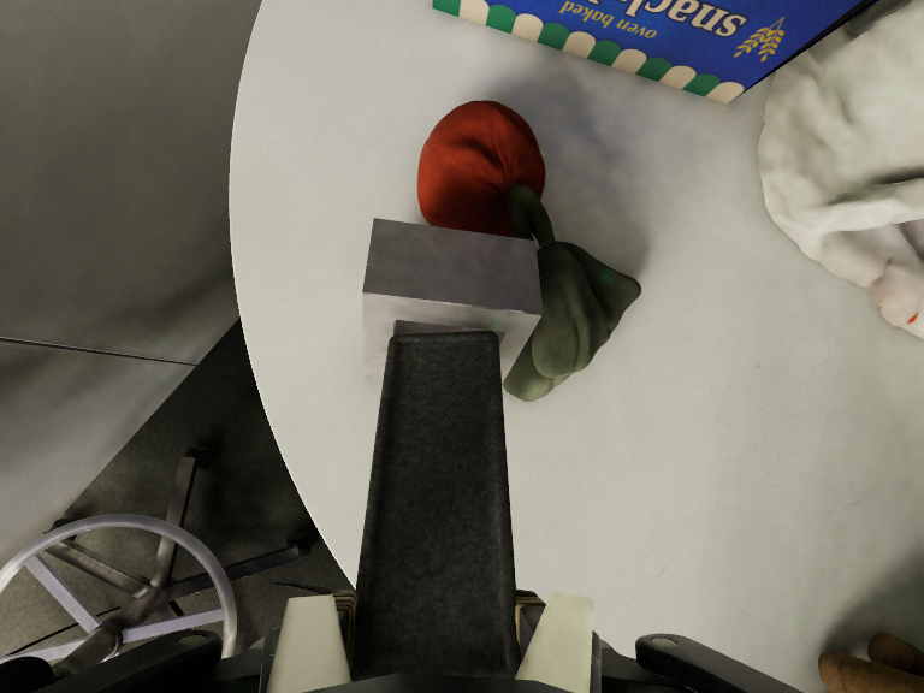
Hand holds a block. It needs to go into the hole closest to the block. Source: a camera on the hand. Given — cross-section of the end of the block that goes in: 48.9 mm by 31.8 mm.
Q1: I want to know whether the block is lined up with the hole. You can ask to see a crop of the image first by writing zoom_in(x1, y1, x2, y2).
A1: zoom_in(230, 183, 740, 693)
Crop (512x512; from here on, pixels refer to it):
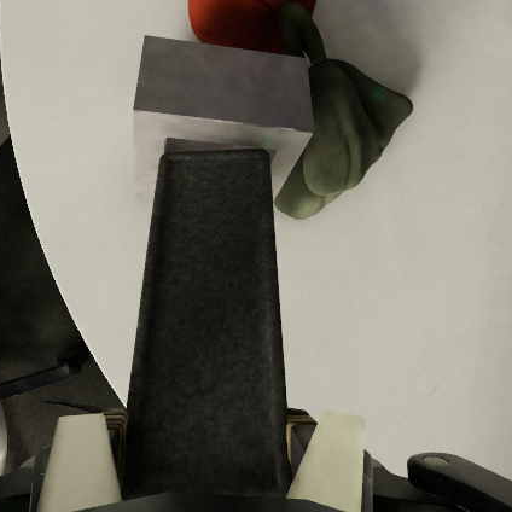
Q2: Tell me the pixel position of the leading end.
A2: [217, 170]
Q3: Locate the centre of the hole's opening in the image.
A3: [217, 163]
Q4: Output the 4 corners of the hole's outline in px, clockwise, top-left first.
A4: [165, 137], [278, 149], [260, 185], [161, 175]
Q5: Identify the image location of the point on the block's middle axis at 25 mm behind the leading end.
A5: [216, 216]
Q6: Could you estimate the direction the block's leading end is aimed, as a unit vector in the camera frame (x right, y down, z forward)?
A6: [0.00, -0.77, 0.63]
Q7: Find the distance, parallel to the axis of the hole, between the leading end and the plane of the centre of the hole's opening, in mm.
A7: 6.0 mm
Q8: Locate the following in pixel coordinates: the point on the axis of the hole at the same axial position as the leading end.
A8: [216, 174]
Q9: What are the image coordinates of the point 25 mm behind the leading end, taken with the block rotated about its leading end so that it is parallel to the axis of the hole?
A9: [216, 219]
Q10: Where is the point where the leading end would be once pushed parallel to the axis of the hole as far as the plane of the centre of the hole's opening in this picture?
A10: [218, 159]
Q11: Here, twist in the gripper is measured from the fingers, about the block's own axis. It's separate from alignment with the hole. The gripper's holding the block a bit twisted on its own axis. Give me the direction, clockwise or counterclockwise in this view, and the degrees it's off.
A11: Counterclockwise, 6°
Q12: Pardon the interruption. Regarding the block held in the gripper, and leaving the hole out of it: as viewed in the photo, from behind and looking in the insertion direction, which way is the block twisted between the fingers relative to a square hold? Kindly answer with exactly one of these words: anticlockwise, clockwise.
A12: anticlockwise
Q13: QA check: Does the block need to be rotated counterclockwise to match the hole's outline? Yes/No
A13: No
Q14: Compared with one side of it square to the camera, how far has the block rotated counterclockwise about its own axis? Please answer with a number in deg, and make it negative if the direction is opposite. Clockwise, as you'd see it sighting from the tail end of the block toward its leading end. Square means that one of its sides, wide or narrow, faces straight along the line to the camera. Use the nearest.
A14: 6
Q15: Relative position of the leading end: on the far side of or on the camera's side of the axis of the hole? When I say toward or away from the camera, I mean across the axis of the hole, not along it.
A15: Camera's side
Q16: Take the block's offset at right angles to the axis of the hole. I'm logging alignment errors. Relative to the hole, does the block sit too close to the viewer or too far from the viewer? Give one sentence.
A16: It sits too close to the viewer.
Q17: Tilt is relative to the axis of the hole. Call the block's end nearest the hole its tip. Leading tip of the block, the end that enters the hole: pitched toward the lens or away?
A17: Away
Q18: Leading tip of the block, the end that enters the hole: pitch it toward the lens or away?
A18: Toward the lens
